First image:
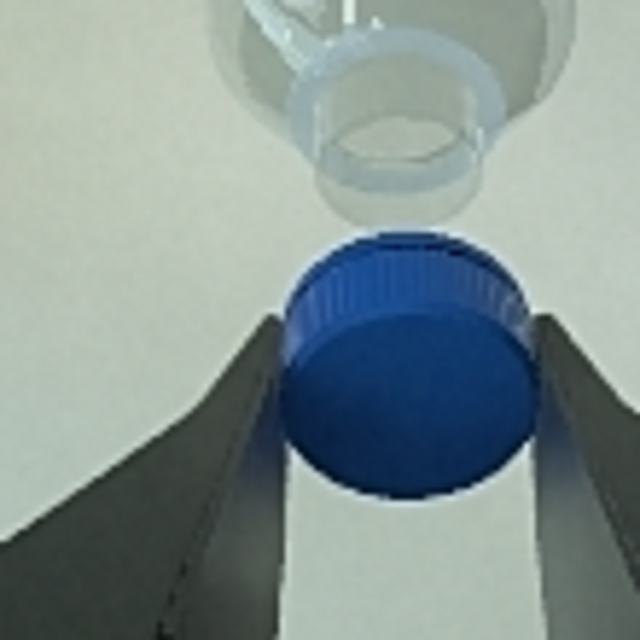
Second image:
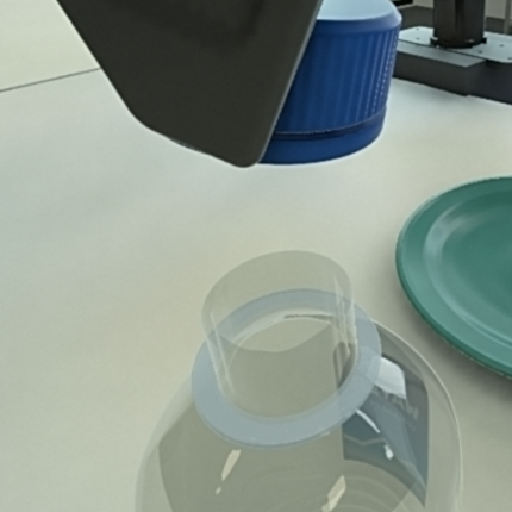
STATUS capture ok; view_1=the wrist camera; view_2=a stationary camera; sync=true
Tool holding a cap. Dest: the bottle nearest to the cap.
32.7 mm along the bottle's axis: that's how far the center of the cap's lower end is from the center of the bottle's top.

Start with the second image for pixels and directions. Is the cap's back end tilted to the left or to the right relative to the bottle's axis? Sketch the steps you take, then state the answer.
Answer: Leading end at (269,106)
10 mm back along its center line: (274,31)
If it were straight, that would be at (257,29)
The difference has a component of 16.8 px to the right
At about 8.4 px/mm, that's 16.8 / 8.4 = 2.0 mm
Its back end leans asin(2.0 / 10) = 12° that way, so its leading end points to the left
So: Right
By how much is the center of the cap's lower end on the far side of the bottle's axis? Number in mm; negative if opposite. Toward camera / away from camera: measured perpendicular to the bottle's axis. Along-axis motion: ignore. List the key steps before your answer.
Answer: The second image: leading end at (269,106), bottle at (278,297)
The first image: leading end at (406,333), bottle at (399,173)
Let g be the gap along the axis, d the offset away from the second image's camera, and s the offset to the right in the second image
s ≈ 3.1 mm
In the second image it looks 23.6 mm out along the axis: 0.75 g + 0.67 d - 0.02 s = 23.6
In the first image it looks -0.1 mm across the axis (right is positive): -0.95 d - 0.32 s = -0.1
Solving: g = 32.4 mm, d = -0.9 mm
So: -0.9
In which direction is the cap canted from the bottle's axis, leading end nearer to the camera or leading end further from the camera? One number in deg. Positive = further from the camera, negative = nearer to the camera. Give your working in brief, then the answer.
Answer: Leading end at (269,106)
10 mm back along its center line: (274,31)
If it were straight, that would be at (257,29)
The difference has a component of 1.4 px nearer to the camera
At about 1.76 px/mm, that's 1.4 / 1.76 = 0.8 mm
Its back end leans asin(0.8 / 10) = 5° that way, so its leading end points further from the camera
So: 5
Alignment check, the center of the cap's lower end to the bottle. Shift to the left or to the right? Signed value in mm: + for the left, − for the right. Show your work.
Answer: Leading end at (269,106), bottle at (278,297)
Gap along the axis ≈ 32.7 mm
Pushed straight on, it lands at (298,297)
Its miss has a component of 19.7 px to the right
Scale that way ≈ 6.39 px/mm
Offset = 19.7 / 6.39 = 3.1 mm
So: 3.1
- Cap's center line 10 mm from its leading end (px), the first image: (409,383)
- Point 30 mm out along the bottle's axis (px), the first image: (406,334)
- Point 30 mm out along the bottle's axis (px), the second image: (248,126)
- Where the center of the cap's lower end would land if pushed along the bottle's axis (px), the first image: (398,156)
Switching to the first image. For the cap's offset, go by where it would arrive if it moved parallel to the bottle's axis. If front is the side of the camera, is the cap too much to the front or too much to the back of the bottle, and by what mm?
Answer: Too much to the front, 3.2 mm.
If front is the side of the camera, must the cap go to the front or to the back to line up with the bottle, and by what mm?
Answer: To the back, 3.2 mm.
